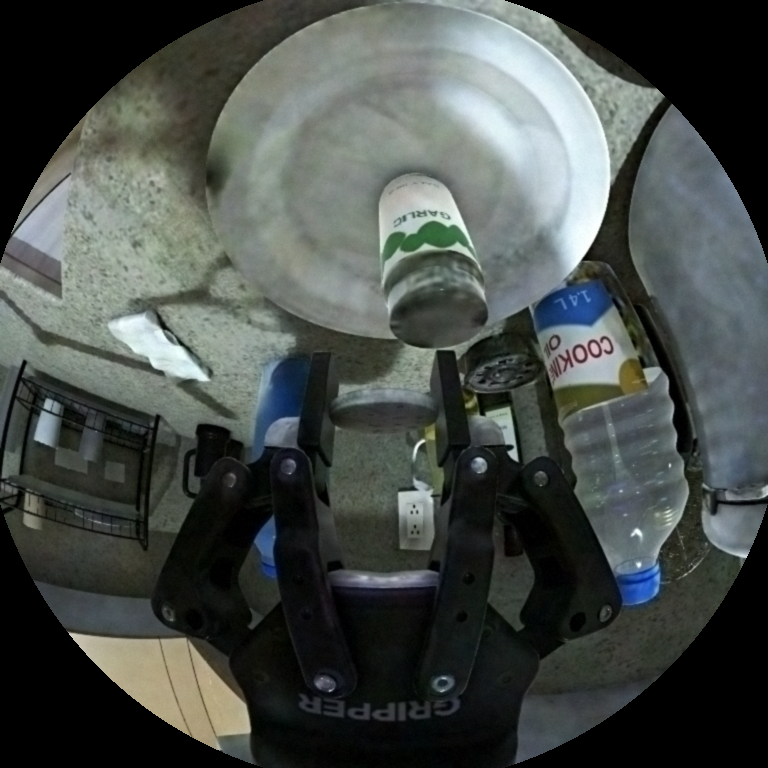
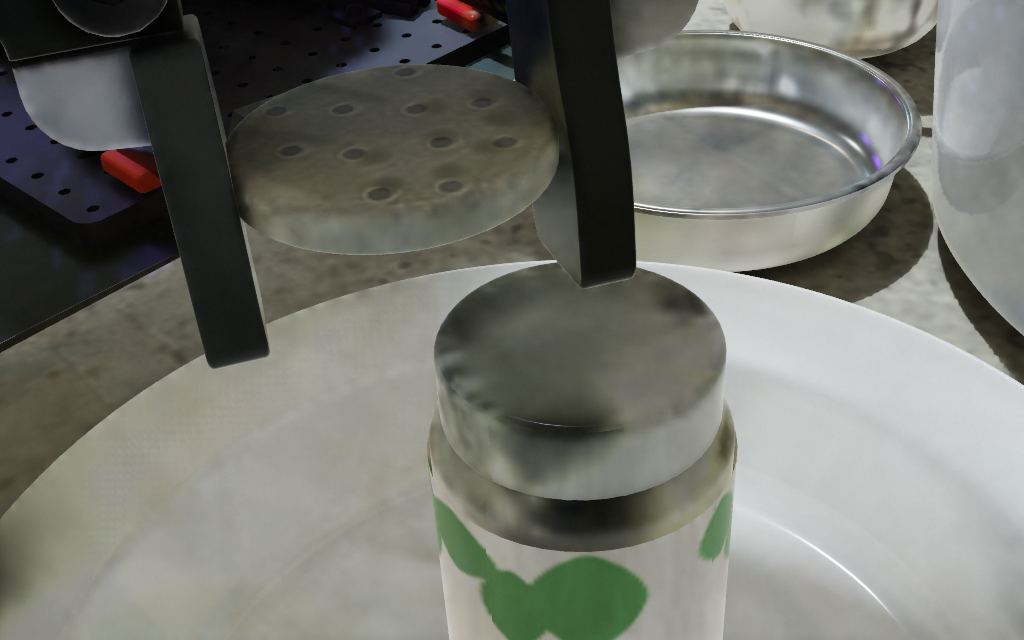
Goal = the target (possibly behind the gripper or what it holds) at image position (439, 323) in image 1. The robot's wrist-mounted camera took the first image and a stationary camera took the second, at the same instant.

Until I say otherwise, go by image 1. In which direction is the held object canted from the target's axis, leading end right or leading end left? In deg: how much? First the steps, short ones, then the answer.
Leading end at (383, 408)
10 mm back along its center line: (384, 435)
If it were straight, that would be at (384, 435)
The difference has a component of 0.3 px left
At about 2.88 px/mm, that's 0.3 / 2.88 = 0.1 mm
Its back end leans asin(0.1 / 10) = 1° that way, so its leading end points right
Answer: 1 degree right

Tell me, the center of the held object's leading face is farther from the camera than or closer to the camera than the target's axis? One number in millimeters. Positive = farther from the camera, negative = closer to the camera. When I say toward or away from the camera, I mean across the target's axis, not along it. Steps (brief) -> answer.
Image 1: leading end at (383, 408), target at (439, 323)
Image 2: leading end at (394, 169), target at (578, 336)
Let g be the gap along the axis, d the offset away from image 1's camera, and s the offset to the right in image 1
s ≈ -23.9 mm
In image 1 it looks 26.1 mm out along the axis: 0.82 g + 0.57 d + 0.07 s = 26.1
In image 2 it looks 20.1 mm out along the axis: 0.8 g - 0.54 d + 0.25 s = 20.1
Solving: g = 33.2 mm, d = 0.9 mm
Answer: 0.9
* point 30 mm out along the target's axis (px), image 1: (450, 393)
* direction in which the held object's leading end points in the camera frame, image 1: [-0.01, -0.91, 0.41]
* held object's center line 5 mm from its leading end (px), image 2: (388, 131)
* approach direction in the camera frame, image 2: [0.05, 0.81, 0.58]
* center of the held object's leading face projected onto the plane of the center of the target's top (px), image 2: (420, 388)
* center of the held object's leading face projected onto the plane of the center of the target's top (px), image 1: (381, 330)

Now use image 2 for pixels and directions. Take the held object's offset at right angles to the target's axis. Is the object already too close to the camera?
Yes

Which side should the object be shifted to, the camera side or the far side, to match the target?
The far side, 9.2 mm.
